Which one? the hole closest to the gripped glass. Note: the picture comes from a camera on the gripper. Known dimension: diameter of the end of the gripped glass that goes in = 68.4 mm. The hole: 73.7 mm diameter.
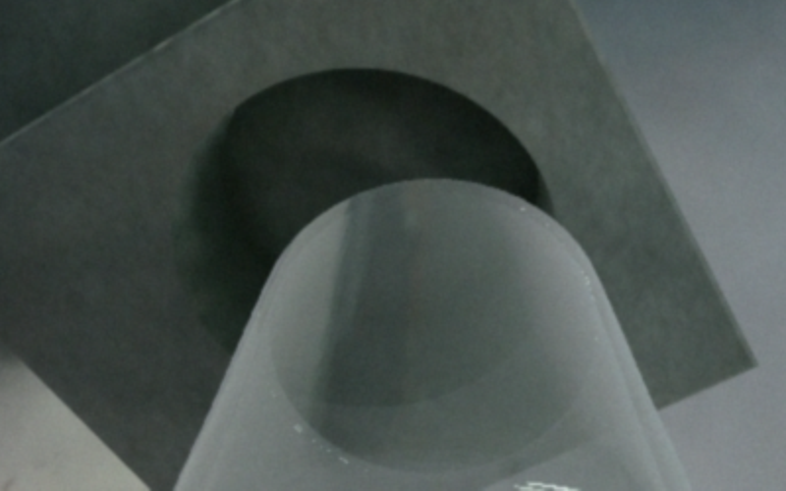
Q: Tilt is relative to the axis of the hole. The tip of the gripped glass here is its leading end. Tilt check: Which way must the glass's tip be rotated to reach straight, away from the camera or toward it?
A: The tip must be rotated 3° toward the camera.

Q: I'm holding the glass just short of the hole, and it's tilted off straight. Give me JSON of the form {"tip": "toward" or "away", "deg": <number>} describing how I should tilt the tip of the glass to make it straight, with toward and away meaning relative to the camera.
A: {"tip": "toward", "deg": 3}

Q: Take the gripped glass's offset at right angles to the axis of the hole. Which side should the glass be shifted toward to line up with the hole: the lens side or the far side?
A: the lens side

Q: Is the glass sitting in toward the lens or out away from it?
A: out

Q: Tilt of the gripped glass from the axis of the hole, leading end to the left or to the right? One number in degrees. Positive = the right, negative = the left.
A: -1
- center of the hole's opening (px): (367, 254)
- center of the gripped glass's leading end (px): (434, 341)
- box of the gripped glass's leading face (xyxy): [257, 179, 607, 479]
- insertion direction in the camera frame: [-0.03, -0.40, 0.92]
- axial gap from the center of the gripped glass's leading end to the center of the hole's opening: 5 mm
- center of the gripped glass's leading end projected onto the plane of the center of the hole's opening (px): (435, 326)
